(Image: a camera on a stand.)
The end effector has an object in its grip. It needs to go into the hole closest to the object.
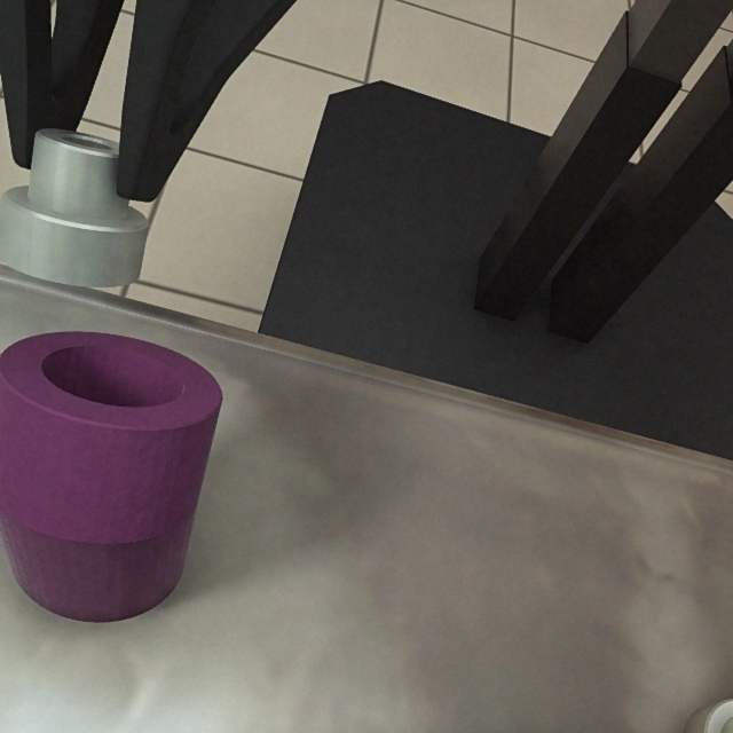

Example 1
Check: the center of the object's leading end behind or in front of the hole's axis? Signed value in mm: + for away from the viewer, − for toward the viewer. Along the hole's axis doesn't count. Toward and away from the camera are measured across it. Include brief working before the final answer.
Leading end at [69, 262], hole at [115, 374]
Gap along the axis ≈ 24.8 mm
Pushed straight in, it lands at [53, 366]
Its miss has a component of 1.5 px toward the viewer
Scale that way ≈ 1.82 px/mm
Offset = 1.5 / 1.82 = 0.8 mm
So: -0.8

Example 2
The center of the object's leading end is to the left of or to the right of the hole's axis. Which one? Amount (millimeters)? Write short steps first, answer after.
Leading end at [69, 262], hole at [115, 374]
Gap along the axis ≈ 24.8 mm
Pushed straight in, it lands at [53, 366]
Its miss has a component of 62.5 px to the left
Scale that way ≈ 4.64 px/mm
Offset = 62.5 / 4.64 = 13.5 mm
So: Left, 13.5 mm

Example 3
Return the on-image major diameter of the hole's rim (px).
145 px

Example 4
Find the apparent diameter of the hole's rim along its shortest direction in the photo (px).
57 px

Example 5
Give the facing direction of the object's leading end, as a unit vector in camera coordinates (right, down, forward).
[-0.26, 0.90, 0.34]

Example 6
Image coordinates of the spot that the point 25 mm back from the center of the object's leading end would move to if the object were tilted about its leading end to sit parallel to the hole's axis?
[88, 146]

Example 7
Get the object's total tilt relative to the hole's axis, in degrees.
1°
